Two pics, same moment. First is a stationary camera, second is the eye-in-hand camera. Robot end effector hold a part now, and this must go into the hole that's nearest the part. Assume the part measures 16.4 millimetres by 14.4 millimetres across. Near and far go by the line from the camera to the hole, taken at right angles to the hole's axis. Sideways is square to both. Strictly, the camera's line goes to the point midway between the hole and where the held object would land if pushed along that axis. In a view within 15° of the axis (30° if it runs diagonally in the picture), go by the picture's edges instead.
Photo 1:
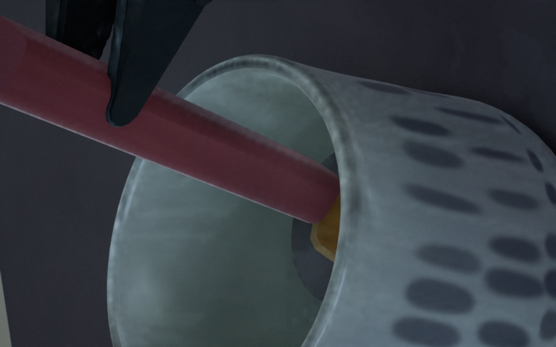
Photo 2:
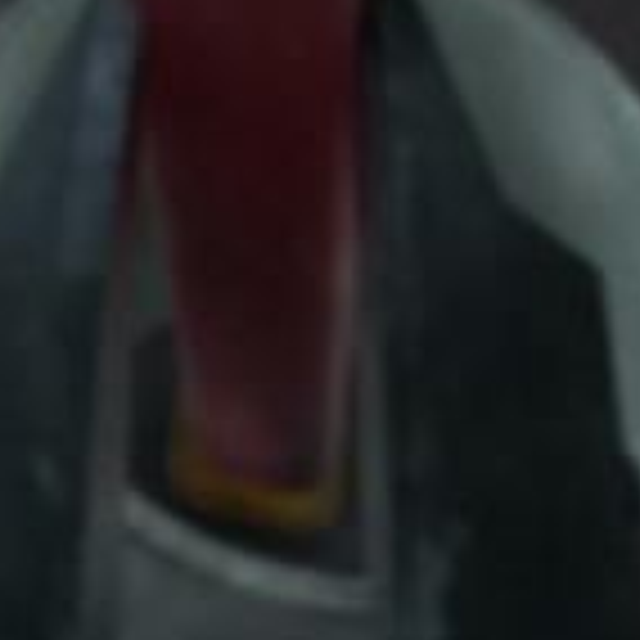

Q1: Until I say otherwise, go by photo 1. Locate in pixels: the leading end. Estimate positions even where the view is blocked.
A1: (309,190)
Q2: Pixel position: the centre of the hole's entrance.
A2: (344,223)
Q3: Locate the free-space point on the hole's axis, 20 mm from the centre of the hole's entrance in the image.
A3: (288,208)
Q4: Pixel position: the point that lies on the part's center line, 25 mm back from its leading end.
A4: (258,168)
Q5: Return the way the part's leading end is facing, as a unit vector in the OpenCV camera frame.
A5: [0.52, 0.22, 0.82]
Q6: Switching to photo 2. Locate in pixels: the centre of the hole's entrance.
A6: (259,448)
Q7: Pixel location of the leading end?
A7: (269,431)
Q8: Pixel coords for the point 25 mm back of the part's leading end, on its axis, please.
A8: (264,350)
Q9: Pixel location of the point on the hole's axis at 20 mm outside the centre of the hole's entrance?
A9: (302,381)
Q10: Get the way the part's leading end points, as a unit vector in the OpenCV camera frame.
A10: [-0.05, 0.53, 0.85]
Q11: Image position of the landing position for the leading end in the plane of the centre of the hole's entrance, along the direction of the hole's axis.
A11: (231,490)
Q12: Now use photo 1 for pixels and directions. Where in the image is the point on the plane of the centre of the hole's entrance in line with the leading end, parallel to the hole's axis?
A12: (361,204)
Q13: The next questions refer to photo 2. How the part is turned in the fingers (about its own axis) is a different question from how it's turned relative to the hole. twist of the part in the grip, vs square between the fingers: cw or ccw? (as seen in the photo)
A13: cw
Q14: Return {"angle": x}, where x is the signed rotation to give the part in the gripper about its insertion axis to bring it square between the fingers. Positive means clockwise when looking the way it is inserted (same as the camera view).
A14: {"angle": -12}
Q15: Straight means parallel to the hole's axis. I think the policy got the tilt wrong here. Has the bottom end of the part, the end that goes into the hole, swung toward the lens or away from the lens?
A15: away
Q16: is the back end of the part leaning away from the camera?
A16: no
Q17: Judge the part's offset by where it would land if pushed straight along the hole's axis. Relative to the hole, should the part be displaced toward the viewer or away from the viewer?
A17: Away from the viewer
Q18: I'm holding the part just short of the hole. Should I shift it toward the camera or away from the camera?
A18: I should shift it away from the camera.
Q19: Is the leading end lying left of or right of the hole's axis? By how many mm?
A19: 0.2 mm left
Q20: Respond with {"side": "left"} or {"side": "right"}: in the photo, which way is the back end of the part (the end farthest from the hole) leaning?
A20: {"side": "left"}
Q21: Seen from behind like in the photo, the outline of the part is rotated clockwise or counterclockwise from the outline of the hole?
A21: clockwise
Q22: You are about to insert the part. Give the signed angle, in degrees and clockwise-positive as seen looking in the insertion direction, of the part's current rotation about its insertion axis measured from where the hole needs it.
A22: +5°
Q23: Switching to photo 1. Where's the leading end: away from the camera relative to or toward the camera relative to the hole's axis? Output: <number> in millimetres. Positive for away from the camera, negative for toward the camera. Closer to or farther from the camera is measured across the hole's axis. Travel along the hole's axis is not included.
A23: -4.3
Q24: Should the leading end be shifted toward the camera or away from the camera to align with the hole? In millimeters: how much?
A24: 4.3 mm away
